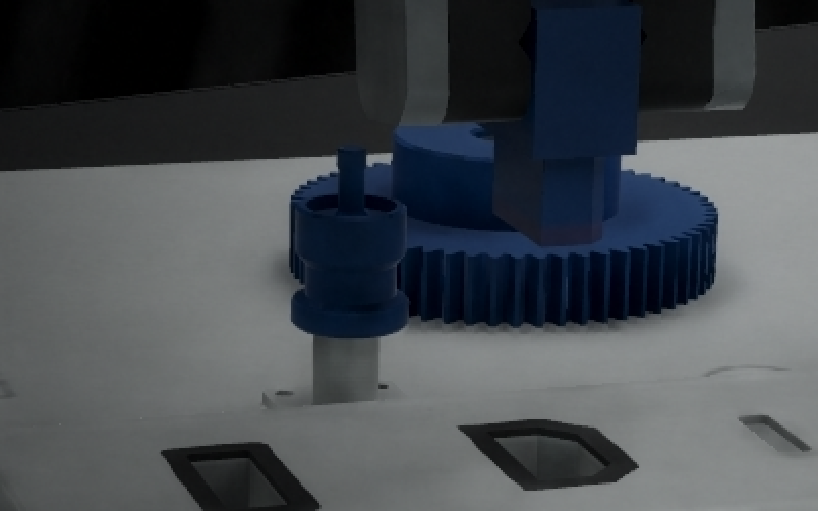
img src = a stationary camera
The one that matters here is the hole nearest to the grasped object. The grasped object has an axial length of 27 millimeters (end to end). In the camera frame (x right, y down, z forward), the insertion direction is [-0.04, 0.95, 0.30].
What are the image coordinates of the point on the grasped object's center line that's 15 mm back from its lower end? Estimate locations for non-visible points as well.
[553, 96]
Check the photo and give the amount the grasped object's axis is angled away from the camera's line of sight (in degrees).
76.4
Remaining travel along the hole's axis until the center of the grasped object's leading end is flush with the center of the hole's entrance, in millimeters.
25.4 mm
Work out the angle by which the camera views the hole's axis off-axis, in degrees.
71.8
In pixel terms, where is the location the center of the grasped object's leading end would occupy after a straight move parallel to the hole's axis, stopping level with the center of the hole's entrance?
[543, 443]
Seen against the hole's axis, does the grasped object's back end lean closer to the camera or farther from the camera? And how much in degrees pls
0.6° farther
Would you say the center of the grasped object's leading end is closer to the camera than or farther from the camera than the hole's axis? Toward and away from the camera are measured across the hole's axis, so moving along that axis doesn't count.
Farther
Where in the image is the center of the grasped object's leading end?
[549, 228]
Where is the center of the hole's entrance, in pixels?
[553, 452]
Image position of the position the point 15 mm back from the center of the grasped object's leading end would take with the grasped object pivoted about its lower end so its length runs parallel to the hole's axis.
[553, 97]
